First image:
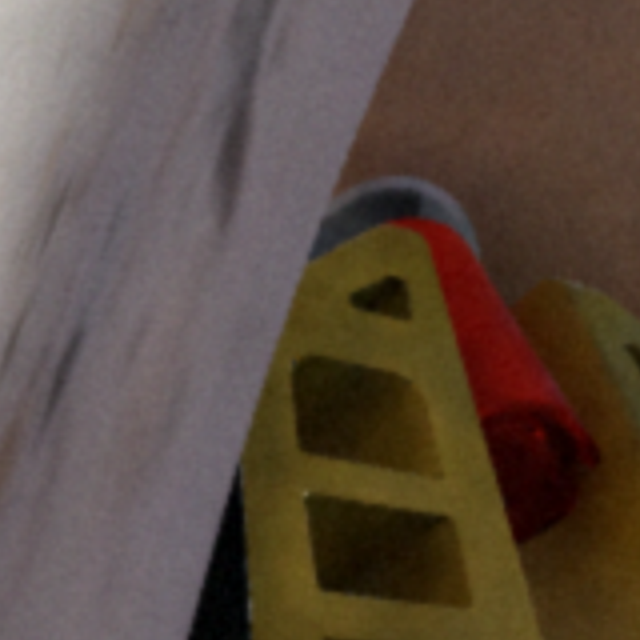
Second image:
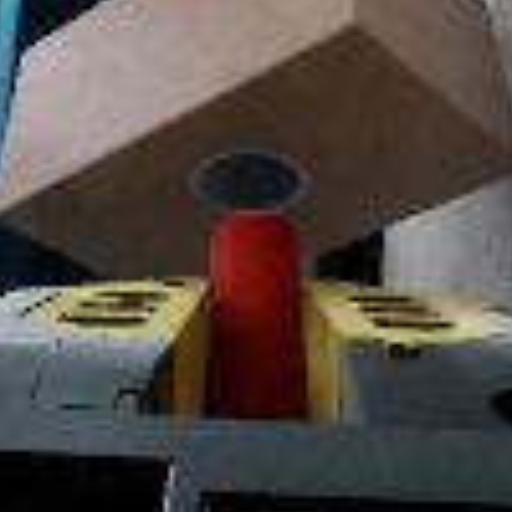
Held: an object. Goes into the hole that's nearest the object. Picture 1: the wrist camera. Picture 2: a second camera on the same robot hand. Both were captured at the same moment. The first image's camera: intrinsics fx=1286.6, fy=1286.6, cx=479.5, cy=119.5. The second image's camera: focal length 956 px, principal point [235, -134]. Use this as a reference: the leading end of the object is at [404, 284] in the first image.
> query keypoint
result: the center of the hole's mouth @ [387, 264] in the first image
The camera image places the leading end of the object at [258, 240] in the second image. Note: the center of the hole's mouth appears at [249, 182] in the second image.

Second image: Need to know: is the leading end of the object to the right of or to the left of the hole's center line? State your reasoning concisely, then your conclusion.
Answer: Leading end at [258, 240], hole at [249, 182]
Gap along the axis ≈ 10.1 mm
Pushed straight in, it lands at [257, 187]
Its miss has a component of 8.7 px right
Scale that way ≈ 5.59 px/mm
Offset = 8.7 / 5.59 = 1.6 mm
Answer: right
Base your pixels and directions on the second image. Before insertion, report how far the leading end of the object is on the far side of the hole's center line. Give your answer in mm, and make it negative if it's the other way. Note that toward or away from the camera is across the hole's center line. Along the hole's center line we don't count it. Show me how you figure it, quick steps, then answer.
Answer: The second image: leading end at [258, 240], hole at [249, 182]
The first image: leading end at [404, 284], hole at [387, 264]
Let g be the gap along the axis, d the offset away from the second image's camera, and s the offset to the right in the second image
s ≈ 1.5 mm
In the second image it looks 9.4 mm out along the axis: 0.85 g + 0.53 d = 9.4
In the first image it looks 2.7 mm out along the axis: 0.46 g - 0.56 d - 0.69 s = 2.7
Solving: g = 10.1 mm, d = 1.6 mm
Answer: 1.6
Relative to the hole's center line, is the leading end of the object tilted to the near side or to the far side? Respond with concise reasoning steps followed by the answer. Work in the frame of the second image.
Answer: Leading end at [258, 240]
20 mm back along its center line: [256, 356]
If it were straight, that would be at [259, 361]
The difference has a component of 5.3 px to the near side
At about 2.84 px/mm, that's 5.3 / 2.84 = 1.9 mm
Its back end leans asin(1.9 / 20) = 5° that way, so its leading end points to the far side
Answer: far side
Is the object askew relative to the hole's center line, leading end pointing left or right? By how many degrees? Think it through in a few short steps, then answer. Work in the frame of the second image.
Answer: Leading end at [258, 240]
20 mm back along its center line: [256, 356]
If it were straight, that would be at [259, 361]
The difference has a component of 3.3 px left
At about 6.47 px/mm, that's 3.3 / 6.47 = 0.5 mm
Its back end leans asin(0.5 / 20) = 1° that way, so its leading end points right
Answer: 1° right
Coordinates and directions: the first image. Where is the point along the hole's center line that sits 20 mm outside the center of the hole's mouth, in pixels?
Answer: [438, 345]
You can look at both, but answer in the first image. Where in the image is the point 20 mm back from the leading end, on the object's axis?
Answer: [459, 395]
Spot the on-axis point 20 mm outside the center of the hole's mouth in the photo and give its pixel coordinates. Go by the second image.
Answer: [249, 293]
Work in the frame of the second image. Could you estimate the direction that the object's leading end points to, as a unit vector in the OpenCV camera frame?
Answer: [0.04, -0.57, 0.82]
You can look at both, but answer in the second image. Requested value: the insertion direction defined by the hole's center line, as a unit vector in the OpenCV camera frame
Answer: [0.01, -0.64, 0.77]
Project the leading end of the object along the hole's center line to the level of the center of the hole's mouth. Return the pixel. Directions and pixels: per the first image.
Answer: [380, 247]
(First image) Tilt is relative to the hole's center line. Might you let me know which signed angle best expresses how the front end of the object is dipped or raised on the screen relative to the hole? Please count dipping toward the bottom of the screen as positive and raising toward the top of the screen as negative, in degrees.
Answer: -5°
